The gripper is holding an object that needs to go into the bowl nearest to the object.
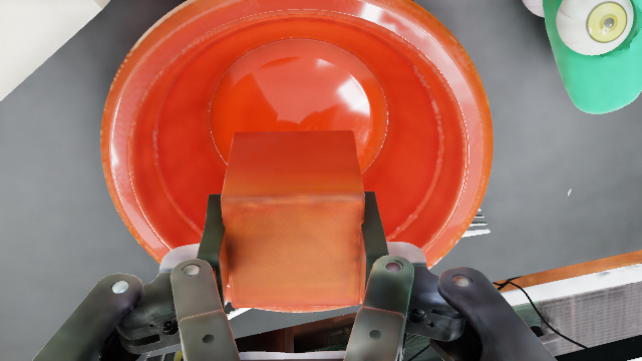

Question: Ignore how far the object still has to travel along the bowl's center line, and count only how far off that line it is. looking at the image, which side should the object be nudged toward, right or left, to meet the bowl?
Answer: right
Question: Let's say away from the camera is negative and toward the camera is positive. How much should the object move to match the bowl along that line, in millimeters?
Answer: -13.3 mm
